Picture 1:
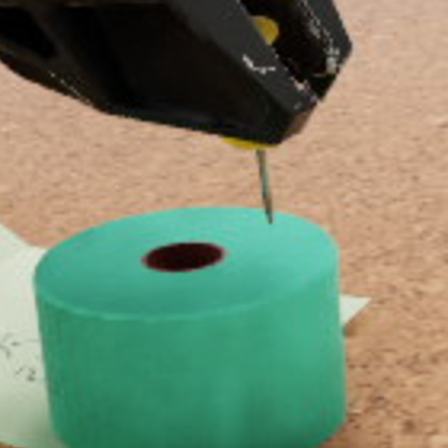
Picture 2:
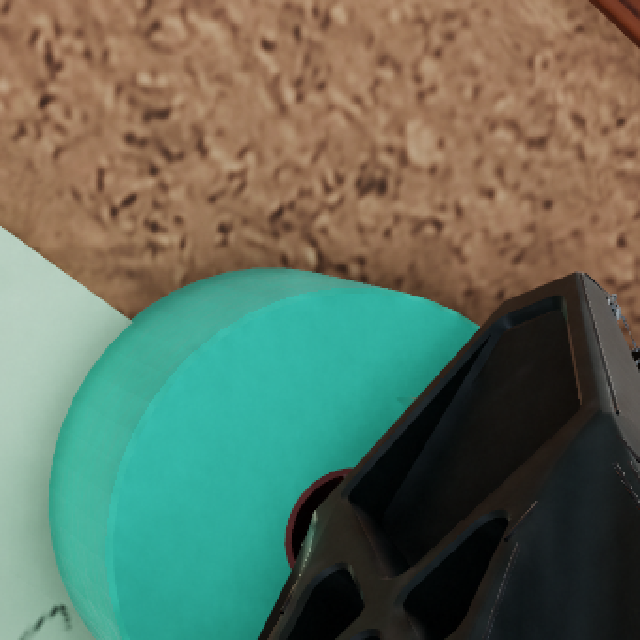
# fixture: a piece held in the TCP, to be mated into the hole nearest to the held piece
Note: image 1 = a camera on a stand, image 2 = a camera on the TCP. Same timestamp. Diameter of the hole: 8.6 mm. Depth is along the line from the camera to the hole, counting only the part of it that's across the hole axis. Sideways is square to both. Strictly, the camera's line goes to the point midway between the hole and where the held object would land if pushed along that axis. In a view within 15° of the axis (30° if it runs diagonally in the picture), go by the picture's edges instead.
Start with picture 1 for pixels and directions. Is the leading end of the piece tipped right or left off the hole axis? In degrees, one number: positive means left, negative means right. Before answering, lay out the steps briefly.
Leading end at (271, 225)
10 mm back along its center line: (259, 144)
If it were straight, that would be at (264, 137)
The difference has a component of 5.4 px left
At about 9.35 px/mm, that's 5.4 / 9.35 = 0.6 mm
Its rear end leans asin(0.6 / 10) = 3° that way, so its leading end points right
Answer: -3
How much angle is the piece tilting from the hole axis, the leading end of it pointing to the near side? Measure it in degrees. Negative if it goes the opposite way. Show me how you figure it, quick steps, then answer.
Leading end at (271, 225)
10 mm back along its center line: (259, 144)
If it were straight, that would be at (264, 137)
The difference has a component of 4.7 px to the near side
At about 2.73 px/mm, that's 4.7 / 2.73 = 1.7 mm
Its rear end leans asin(1.7 / 10) = 10° that way, so its leading end points to the far side
Answer: -10
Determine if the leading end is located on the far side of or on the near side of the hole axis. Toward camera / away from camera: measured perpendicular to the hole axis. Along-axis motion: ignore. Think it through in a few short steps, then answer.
Picture 1: leading end at (271, 225), hole at (183, 256)
Picture 2: leading end at (396, 398), hole at (351, 537)
Let g be the gap along the axis, d the offset away from picture 1's camera, and s the offset to the right in picture 1
s ≈ 9.9 mm
In picture 1 it looks 2.5 mm out along the axis: 0.94 g + 0.35 d - 0.01 s = 2.5
In picture 2 it looks -1.8 mm out along the axis: 0.39 g - 0.81 d - 0.45 s = -1.8
Solving: g = 3.4 mm, d = -1.7 mm
Answer: near side
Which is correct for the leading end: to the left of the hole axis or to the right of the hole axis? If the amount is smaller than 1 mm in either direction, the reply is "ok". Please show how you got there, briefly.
Leading end at (271, 225), hole at (183, 256)
Gap along the axis ≈ 3.4 mm
Pushed straight in, it lands at (273, 254)
Its miss has a component of 89.6 px right
Scale that way ≈ 9.05 px/mm
Offset = 89.6 / 9.05 = 9.9 mm
Answer: right
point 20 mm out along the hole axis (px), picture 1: (166, 82)
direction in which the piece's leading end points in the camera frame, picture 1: [0.14, 0.86, 0.49]
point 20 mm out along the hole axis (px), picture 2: (466, 598)
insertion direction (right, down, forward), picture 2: [-0.33, -0.09, 0.94]
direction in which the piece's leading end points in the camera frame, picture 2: [-0.48, -0.15, 0.86]
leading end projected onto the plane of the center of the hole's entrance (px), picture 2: (378, 391)
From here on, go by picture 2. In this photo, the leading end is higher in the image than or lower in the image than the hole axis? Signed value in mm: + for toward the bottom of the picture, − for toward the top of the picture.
-9.7
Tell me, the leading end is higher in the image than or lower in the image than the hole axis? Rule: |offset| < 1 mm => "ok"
higher
